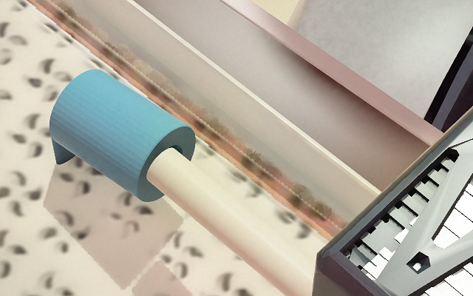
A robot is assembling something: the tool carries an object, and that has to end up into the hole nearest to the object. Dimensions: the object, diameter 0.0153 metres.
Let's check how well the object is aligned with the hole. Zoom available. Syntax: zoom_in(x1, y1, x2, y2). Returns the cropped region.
zoom_in(90, 120, 260, 290)
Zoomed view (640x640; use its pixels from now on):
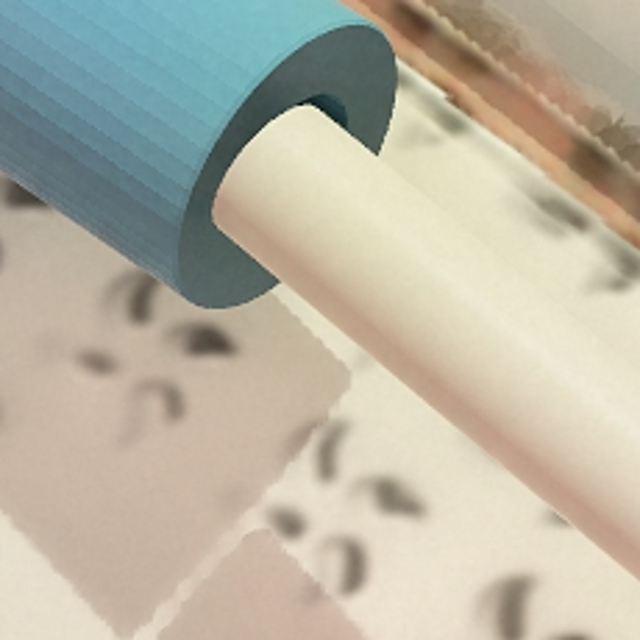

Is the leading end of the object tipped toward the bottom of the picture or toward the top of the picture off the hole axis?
up

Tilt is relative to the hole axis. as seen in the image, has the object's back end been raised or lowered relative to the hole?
it's been lowered.

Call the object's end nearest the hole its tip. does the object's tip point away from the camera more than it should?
no

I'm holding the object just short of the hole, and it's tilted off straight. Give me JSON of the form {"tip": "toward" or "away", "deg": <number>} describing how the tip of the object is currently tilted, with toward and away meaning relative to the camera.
{"tip": "toward", "deg": 4}

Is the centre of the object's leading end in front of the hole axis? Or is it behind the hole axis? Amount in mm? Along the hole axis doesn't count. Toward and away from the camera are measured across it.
9.1 mm in front

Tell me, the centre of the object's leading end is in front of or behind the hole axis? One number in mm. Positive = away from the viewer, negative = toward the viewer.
-9.1
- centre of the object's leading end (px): (267, 167)
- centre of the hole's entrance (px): (290, 168)
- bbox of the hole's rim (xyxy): [232, 93, 346, 242]
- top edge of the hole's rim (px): (337, 96)
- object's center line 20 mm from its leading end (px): (413, 288)
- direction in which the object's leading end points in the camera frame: [-0.73, -0.58, 0.35]
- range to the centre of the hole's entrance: 40.6 cm
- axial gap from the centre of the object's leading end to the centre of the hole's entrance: 2.5 mm
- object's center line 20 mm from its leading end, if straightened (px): (420, 269)
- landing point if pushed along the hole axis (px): (249, 155)
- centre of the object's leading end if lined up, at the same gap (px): (308, 180)
